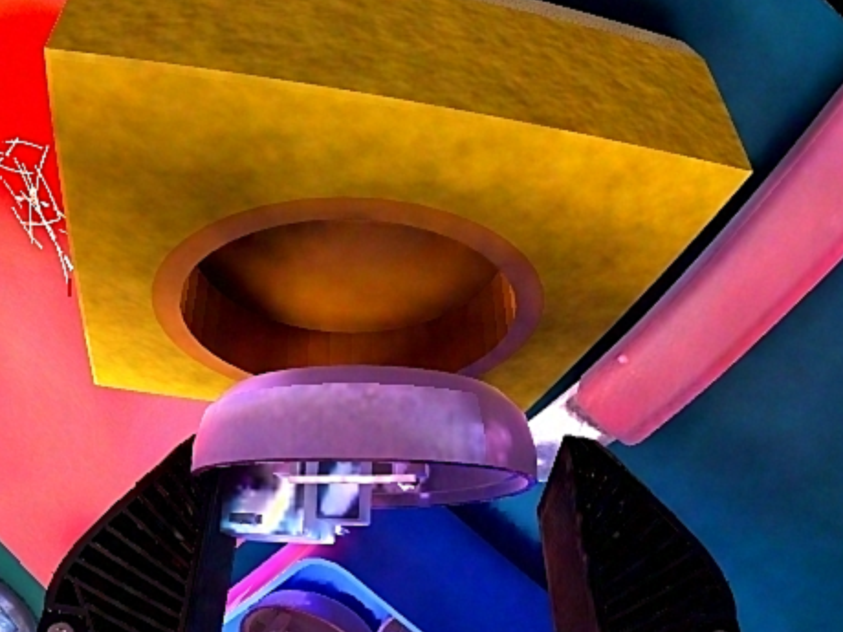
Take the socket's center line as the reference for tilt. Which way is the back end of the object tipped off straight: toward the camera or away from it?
The back end is tipped away from the camera.
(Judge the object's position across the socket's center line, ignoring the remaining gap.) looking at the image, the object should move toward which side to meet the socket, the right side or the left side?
the left side
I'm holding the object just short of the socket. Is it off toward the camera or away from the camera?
It's off away from the camera.
